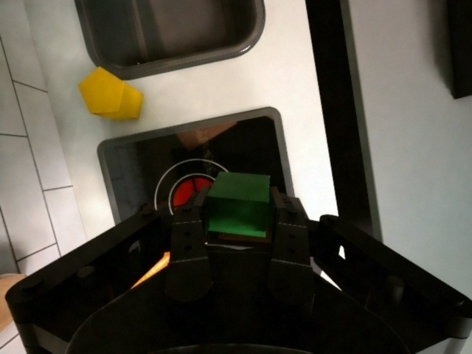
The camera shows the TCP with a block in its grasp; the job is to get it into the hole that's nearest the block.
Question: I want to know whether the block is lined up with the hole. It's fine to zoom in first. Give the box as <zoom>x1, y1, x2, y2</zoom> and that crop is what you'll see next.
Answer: <zoom>160, 130, 310, 280</zoom>
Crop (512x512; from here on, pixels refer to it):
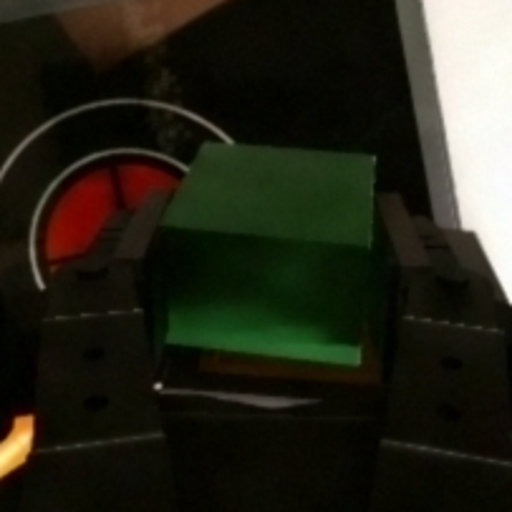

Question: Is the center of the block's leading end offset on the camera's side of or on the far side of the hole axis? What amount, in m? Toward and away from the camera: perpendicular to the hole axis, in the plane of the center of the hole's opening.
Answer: Camera's side, 0.004 m

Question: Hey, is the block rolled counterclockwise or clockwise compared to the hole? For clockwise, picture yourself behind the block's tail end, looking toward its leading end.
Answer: Clockwise

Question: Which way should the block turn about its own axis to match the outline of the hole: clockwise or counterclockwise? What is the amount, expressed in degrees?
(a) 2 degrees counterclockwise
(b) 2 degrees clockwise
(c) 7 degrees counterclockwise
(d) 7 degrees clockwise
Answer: c

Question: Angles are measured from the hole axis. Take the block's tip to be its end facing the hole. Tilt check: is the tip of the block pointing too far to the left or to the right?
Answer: right

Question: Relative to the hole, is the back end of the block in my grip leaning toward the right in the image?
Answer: No

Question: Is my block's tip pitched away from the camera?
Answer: Yes.

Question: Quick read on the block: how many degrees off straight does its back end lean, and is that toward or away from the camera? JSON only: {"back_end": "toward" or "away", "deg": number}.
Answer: {"back_end": "toward", "deg": 2}

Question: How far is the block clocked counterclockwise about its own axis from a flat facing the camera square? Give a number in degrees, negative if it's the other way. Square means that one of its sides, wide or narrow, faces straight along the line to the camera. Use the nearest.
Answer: -7

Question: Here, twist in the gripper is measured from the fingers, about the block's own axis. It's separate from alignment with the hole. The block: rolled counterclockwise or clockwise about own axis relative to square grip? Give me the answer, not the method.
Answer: Clockwise
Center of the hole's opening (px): (314, 309)
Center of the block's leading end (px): (272, 296)
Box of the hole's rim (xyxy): [213, 254, 423, 379]
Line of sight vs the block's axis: 55 degrees
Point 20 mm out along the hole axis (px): (324, 228)
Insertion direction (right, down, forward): [-0.07, 0.92, 0.39]
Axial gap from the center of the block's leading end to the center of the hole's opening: 0.005 m
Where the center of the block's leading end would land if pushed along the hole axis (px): (270, 316)
